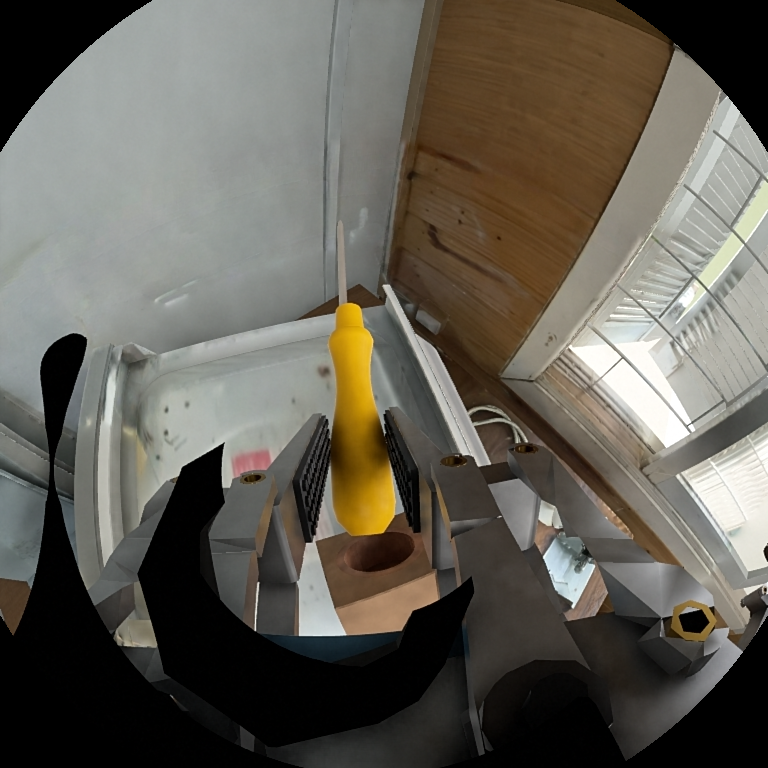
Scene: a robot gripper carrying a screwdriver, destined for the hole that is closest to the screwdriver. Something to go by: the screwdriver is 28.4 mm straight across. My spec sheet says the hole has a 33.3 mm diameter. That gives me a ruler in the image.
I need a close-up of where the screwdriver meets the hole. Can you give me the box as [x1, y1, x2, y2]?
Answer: [200, 320, 500, 620]
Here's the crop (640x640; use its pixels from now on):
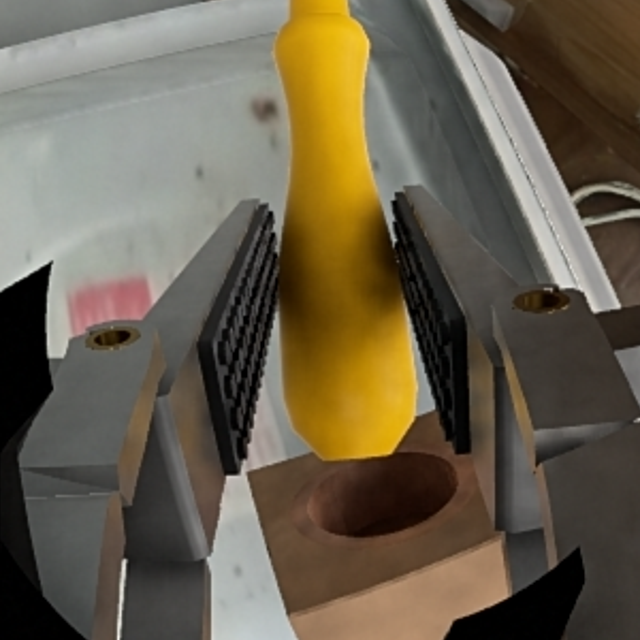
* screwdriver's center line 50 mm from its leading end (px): (332, 232)

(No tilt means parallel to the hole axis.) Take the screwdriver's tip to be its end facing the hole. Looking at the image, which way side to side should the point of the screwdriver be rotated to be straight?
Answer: Right
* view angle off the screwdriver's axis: 88 degrees
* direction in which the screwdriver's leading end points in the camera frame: [0.12, 0.90, -0.43]
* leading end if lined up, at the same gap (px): (370, 450)
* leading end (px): (357, 457)

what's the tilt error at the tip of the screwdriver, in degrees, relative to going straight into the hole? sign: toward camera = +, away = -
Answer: +27°
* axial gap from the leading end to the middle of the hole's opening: 0.0110 m
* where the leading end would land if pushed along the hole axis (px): (369, 499)

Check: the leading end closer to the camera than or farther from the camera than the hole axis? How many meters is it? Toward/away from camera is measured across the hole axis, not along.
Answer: closer, 0.0018 m
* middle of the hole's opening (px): (382, 491)
